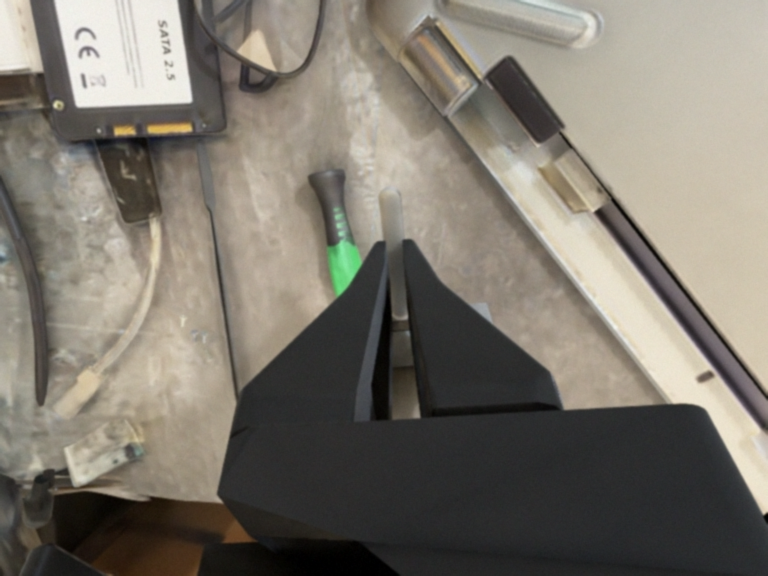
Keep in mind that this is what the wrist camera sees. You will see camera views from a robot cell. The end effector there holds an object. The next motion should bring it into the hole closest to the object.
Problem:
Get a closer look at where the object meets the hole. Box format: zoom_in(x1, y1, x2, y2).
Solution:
zoom_in(350, 240, 450, 340)
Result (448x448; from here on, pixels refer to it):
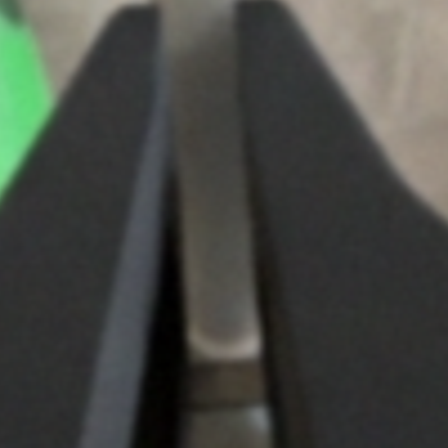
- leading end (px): (231, 359)
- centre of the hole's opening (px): (236, 383)
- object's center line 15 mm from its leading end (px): (215, 193)
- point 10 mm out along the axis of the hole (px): (223, 273)
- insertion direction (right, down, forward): [0.11, 0.81, 0.57]
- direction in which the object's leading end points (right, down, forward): [0.09, 0.81, 0.58]
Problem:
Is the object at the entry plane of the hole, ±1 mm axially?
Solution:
yes
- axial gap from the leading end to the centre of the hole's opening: 0 mm
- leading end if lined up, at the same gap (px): (235, 378)
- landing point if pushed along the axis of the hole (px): (231, 365)
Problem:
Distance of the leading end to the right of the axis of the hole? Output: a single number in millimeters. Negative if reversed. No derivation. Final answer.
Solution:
0
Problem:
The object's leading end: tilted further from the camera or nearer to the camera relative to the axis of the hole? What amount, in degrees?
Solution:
further, 1°
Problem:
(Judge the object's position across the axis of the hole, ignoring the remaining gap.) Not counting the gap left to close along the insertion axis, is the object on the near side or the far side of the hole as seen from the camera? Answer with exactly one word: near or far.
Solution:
far
